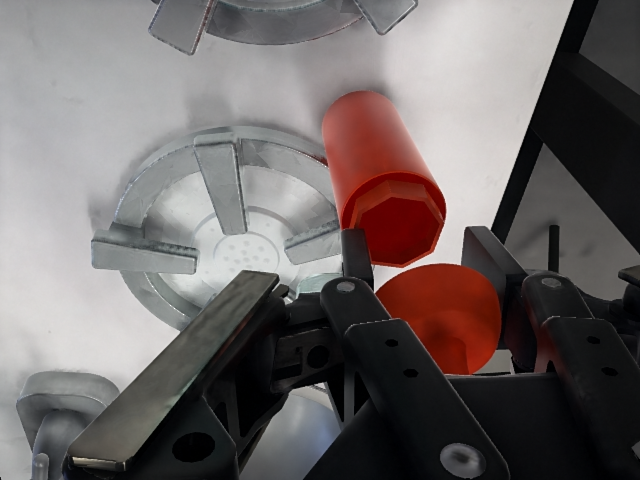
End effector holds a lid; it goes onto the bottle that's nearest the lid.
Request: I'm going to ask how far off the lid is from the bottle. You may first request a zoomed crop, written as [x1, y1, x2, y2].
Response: [250, 110, 570, 430]
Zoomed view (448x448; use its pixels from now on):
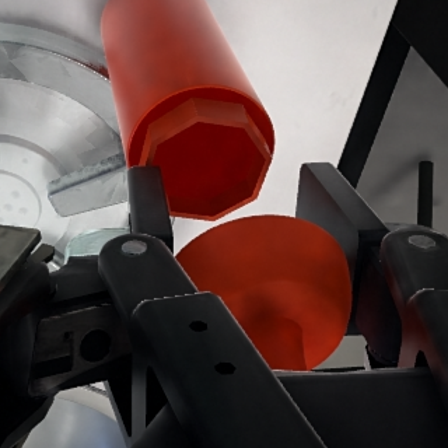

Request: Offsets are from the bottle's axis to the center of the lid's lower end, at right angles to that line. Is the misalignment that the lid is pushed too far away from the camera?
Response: Yes

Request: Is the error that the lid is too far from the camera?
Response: Yes

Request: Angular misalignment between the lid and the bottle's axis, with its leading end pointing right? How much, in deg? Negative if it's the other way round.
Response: 0

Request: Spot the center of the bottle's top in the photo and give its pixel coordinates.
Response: (205, 171)

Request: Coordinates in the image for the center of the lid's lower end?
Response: (253, 284)

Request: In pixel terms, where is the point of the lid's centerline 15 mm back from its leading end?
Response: (269, 346)

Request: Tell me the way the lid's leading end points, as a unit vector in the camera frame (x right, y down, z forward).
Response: [-0.03, -0.60, 0.80]

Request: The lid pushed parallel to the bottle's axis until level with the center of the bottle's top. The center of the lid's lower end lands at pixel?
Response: (224, 183)
